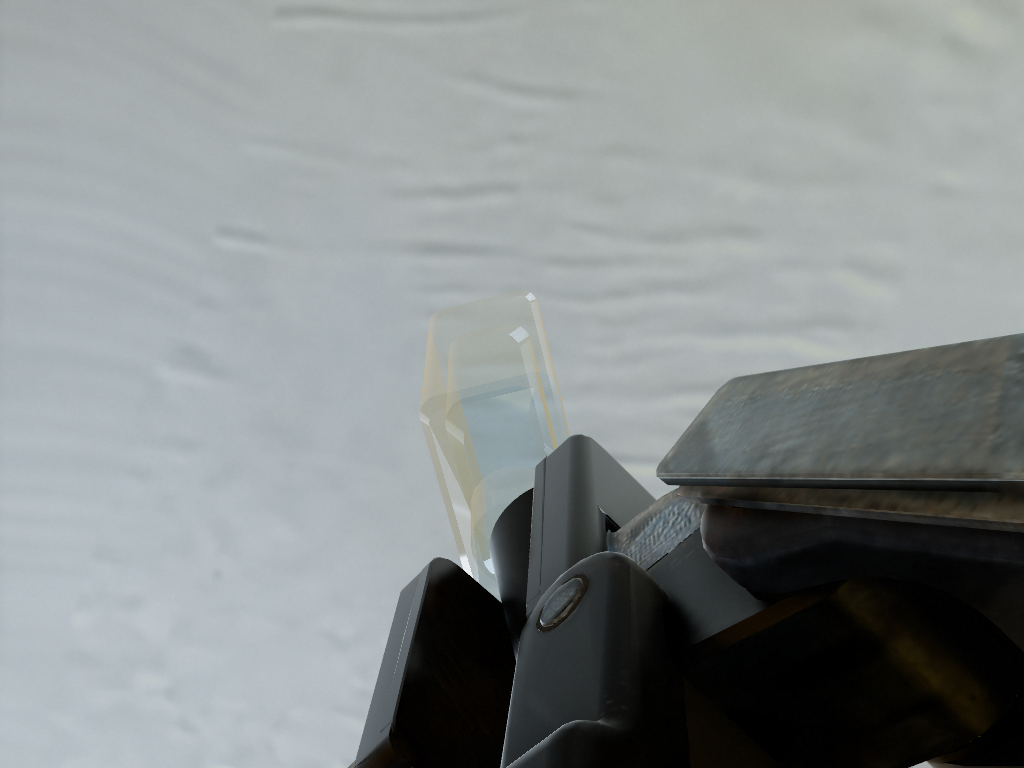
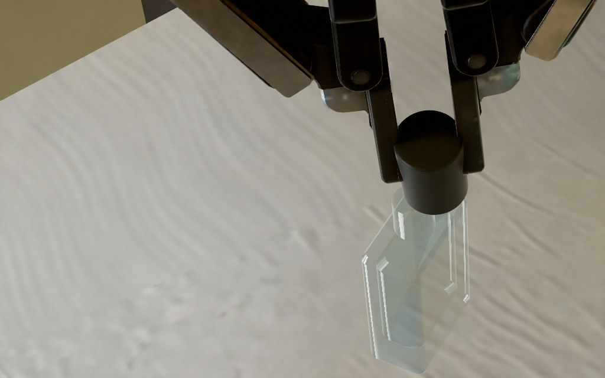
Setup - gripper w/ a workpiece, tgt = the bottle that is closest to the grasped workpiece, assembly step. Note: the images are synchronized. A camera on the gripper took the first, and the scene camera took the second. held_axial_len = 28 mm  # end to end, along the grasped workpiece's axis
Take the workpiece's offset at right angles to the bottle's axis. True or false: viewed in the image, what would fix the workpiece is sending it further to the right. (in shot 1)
False

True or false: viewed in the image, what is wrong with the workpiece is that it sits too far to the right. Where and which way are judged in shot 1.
True

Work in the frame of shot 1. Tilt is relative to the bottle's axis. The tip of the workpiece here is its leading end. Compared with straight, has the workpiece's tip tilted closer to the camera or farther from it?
Closer to the camera.

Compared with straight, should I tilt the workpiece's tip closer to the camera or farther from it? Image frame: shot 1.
Farther from the camera.

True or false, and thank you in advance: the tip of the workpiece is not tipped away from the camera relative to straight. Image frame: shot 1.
True

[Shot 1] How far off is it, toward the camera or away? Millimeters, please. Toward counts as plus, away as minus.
+3 mm

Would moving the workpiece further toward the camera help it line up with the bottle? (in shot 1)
No

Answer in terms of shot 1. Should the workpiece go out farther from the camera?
Yes

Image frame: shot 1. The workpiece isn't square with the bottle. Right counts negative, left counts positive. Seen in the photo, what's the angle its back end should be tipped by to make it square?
6°

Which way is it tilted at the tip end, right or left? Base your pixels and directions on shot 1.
left

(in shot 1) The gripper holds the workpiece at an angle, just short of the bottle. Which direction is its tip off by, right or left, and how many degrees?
Left, 6 degrees
